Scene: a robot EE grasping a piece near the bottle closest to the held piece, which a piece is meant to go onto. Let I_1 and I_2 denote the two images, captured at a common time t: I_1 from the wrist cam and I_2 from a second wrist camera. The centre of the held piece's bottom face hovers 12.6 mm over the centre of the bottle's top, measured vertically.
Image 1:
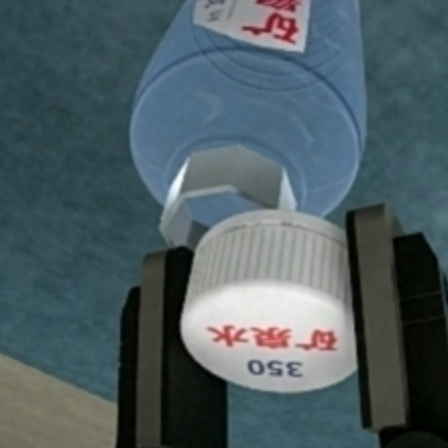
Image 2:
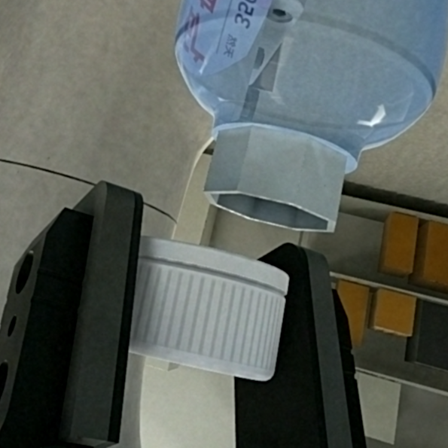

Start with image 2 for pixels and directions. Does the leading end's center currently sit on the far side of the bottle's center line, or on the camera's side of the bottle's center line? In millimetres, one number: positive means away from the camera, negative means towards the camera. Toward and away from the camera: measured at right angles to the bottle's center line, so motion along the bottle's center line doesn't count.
-8
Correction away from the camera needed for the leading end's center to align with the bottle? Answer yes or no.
Yes
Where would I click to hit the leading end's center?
[197, 257]
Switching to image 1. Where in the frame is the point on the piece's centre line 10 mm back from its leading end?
[276, 315]
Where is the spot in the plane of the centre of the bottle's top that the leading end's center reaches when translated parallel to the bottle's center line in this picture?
[288, 225]
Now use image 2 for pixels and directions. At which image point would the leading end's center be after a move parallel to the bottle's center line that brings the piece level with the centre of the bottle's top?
[214, 189]
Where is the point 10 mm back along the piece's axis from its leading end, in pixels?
[185, 316]
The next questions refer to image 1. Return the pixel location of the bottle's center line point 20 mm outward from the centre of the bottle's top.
[208, 311]
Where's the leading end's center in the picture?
[282, 271]
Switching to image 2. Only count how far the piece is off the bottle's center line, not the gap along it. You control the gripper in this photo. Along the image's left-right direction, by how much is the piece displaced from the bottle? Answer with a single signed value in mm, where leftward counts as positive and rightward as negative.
+11 mm
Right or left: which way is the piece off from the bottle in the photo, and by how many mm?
Left, 11 mm
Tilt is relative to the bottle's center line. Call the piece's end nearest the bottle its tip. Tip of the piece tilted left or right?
Left
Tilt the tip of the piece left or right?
Right
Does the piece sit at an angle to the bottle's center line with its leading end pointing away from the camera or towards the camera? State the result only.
Away
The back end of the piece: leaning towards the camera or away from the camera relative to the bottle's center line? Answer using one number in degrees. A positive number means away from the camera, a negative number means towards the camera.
-1.6
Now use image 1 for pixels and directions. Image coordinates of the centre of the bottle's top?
[224, 236]
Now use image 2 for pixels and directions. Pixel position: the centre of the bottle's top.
[269, 212]
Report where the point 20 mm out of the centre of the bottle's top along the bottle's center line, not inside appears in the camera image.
[246, 318]
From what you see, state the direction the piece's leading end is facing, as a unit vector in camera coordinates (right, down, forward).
[0.20, -0.89, 0.41]
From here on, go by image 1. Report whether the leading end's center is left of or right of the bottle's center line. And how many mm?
12 mm right
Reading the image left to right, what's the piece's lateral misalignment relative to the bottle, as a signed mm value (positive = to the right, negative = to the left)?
+12 mm
